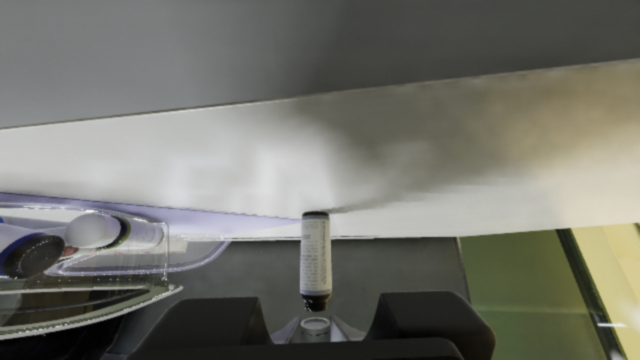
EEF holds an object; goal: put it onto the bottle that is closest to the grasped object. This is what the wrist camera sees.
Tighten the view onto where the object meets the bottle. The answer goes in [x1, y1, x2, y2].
[270, 260, 370, 360]
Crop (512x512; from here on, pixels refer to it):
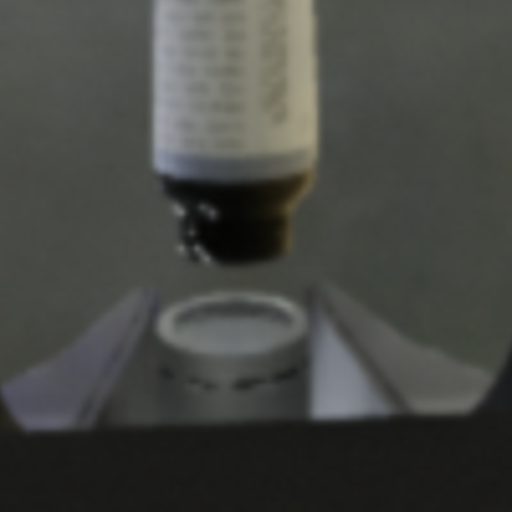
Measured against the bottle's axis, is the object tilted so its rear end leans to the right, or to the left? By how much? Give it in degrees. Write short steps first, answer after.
Leading end at (233, 321)
10 mm back along its center line: (233, 410)
If it were straight, that would be at (233, 410)
The difference has a component of 0.4 px to the right
At about 7.55 px/mm, that's 0.4 / 7.55 = 0.1 mm
Its rear end leans asin(0.1 / 10) = 1° that way, so its leading end points to the left
So: 1 degree right
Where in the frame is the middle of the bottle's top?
(235, 246)
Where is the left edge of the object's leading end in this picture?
(154, 323)
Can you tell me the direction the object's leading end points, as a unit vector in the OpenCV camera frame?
[-0.01, -0.95, 0.31]
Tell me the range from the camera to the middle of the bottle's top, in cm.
17.1 cm
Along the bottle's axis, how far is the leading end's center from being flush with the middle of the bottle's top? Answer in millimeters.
7.0 mm
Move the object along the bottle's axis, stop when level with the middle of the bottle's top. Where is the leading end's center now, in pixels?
(232, 261)
